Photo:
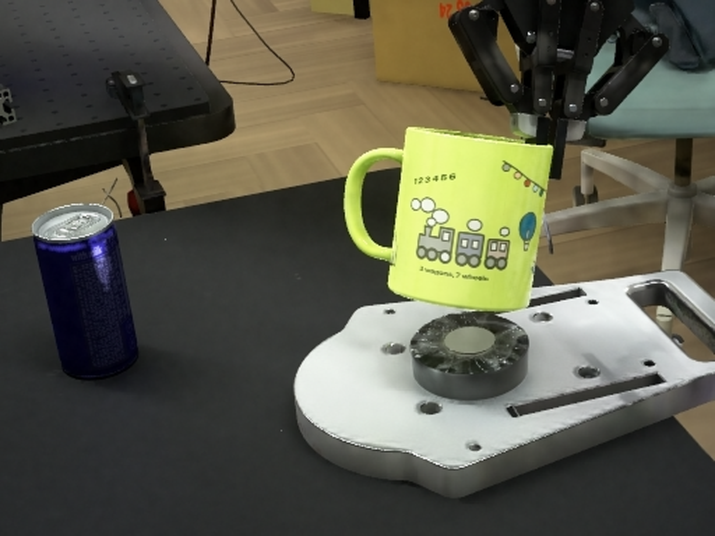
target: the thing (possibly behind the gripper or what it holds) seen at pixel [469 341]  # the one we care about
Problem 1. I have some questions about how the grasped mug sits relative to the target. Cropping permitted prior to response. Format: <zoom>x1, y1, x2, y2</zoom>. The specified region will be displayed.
<zoom>300, 120, 620, 440</zoom>
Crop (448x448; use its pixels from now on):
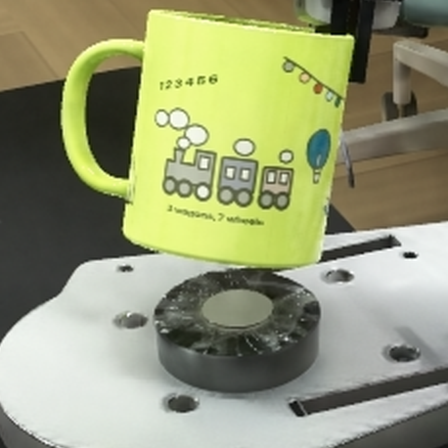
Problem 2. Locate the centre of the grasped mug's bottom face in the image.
(220, 248)
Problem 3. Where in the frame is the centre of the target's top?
(236, 309)
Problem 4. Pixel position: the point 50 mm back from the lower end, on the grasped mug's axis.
(236, 131)
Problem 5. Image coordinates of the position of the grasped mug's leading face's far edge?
(214, 232)
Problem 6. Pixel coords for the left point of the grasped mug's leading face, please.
(122, 234)
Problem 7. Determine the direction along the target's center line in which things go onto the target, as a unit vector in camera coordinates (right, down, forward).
[0.08, 0.88, 0.47]
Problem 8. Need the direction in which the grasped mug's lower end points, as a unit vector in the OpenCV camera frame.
[-0.12, 0.98, 0.15]
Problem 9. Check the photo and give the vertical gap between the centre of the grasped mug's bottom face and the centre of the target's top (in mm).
29.6 mm
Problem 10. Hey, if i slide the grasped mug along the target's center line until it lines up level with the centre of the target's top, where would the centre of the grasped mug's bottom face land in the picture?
(223, 307)
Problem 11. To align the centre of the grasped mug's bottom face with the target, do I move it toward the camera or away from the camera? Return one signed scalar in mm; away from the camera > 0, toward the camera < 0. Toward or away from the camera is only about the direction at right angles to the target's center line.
-2.3
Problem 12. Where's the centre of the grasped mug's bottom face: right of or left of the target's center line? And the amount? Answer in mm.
Left, 5.6 mm
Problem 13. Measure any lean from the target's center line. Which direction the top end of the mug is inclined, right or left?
It is inclined to the right.
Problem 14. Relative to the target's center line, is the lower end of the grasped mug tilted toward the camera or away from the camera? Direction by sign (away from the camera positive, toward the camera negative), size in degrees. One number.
-21
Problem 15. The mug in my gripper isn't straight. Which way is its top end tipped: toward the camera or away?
Away from the camera.
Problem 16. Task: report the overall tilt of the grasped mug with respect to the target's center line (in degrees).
23 degrees
